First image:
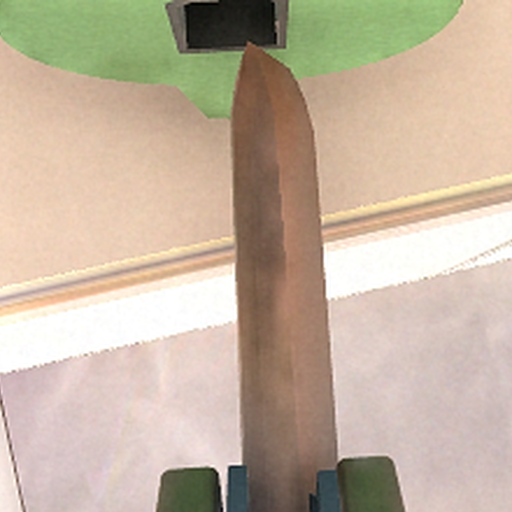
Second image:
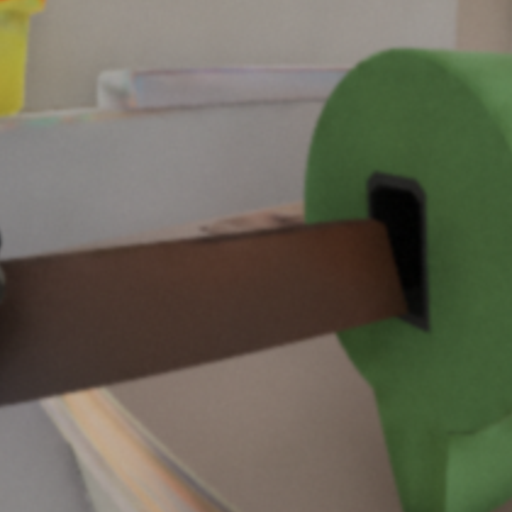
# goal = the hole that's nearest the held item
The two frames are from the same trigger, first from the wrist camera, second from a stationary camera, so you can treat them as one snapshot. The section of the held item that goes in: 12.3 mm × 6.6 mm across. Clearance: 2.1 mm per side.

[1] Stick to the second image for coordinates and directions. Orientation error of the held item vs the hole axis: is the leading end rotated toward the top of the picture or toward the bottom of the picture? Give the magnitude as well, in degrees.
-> down, 2°

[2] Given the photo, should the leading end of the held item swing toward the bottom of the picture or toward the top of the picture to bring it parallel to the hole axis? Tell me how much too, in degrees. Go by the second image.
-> up, 2°

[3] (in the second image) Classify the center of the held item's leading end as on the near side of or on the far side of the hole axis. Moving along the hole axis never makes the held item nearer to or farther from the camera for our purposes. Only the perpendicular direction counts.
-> near side

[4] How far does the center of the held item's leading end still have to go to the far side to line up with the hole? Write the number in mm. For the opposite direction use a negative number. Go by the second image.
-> 3.7

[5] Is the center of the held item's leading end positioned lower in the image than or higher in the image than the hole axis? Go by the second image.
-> lower

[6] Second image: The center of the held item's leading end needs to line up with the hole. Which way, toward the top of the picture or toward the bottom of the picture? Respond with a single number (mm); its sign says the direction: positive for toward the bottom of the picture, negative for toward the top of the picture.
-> -1.9

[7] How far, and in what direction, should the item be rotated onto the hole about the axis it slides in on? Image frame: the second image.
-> 25 degrees clockwise

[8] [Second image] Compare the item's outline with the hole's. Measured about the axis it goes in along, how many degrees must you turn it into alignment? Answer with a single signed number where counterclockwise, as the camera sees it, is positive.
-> -25 degrees
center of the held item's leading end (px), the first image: (268, 54)
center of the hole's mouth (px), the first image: (229, 25)
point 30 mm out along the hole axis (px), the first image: (245, 294)
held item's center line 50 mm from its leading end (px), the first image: (292, 499)
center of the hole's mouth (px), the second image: (396, 249)
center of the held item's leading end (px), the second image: (395, 265)
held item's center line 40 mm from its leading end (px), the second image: (65, 325)
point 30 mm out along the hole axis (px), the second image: (177, 298)
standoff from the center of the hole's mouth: 3.2 mm
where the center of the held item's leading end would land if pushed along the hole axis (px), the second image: (415, 260)
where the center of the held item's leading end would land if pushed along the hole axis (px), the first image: (266, 25)
